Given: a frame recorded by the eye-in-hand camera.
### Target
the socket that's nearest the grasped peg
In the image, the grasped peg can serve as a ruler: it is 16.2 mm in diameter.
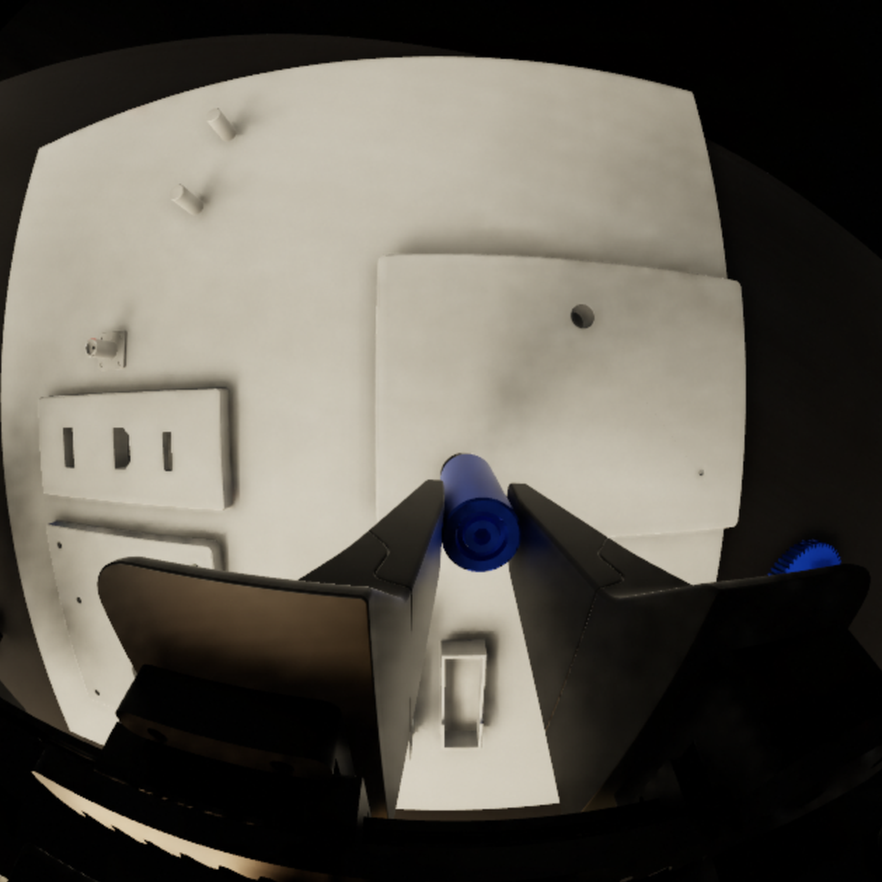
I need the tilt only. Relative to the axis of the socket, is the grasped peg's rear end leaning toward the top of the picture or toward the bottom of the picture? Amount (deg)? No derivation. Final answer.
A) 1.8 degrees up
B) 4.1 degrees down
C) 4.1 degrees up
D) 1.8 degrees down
B
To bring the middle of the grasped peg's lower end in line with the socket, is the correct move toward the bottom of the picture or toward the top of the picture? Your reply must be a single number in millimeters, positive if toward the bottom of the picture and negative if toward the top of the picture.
2.6
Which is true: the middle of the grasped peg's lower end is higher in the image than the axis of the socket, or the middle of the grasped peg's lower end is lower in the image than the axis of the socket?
Higher
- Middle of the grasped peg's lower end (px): [467, 479]
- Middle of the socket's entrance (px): [464, 476]
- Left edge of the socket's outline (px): [440, 476]
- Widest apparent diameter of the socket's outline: 47 px
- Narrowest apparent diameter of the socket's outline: 46 px
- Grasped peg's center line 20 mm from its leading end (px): [471, 497]
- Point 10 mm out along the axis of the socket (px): [465, 480]
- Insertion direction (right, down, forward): [-0.01, -0.07, 1.00]
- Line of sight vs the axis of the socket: 9.5 degrees
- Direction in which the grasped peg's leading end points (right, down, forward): [-0.01, -0.14, 0.99]
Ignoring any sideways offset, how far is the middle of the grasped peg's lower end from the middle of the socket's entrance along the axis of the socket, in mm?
Can't tell exactly when looking along the axis: probably 14 to 31 mm. A side view would settle it.
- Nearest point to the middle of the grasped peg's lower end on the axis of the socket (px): [467, 488]
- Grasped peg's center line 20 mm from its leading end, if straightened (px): [471, 492]
